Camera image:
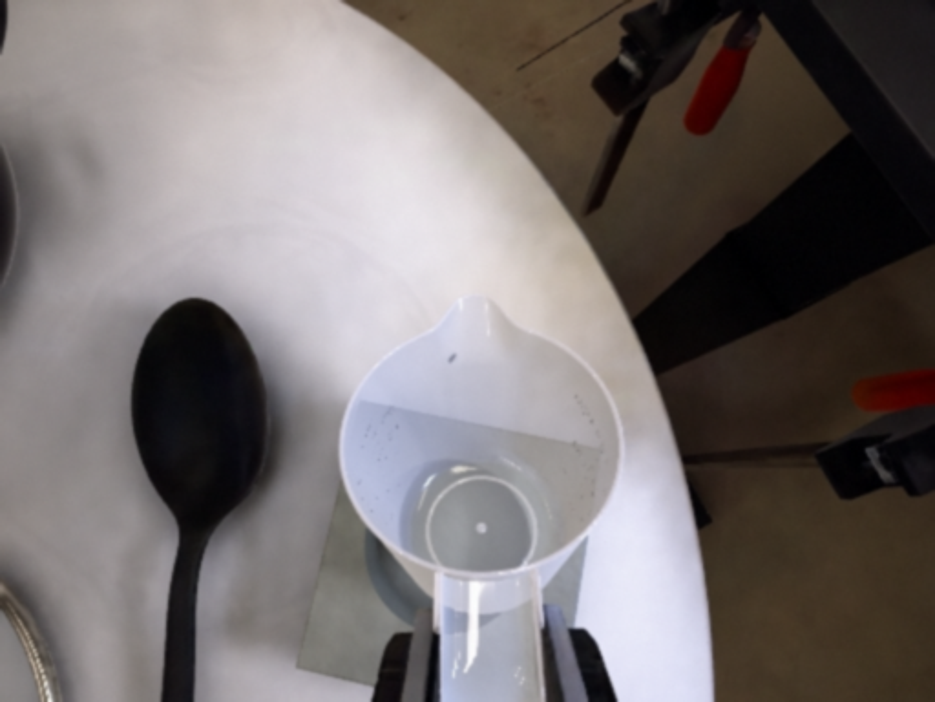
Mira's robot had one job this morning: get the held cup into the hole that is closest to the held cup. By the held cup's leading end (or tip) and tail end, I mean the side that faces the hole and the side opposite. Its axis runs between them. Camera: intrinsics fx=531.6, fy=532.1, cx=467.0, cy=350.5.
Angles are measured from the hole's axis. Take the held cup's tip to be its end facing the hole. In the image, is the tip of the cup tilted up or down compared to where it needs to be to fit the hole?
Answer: down
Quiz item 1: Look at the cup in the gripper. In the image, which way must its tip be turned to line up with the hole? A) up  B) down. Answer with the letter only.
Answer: A
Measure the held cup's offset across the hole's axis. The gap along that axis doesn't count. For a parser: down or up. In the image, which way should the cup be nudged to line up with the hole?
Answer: down
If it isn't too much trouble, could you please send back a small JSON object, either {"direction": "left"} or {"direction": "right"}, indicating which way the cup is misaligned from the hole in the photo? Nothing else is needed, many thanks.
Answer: {"direction": "right"}
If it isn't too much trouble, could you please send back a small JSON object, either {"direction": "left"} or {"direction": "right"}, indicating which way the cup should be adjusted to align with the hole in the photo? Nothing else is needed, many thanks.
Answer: {"direction": "left"}
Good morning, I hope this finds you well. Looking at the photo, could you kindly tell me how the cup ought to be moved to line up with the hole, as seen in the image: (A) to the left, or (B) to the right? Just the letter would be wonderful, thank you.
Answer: A
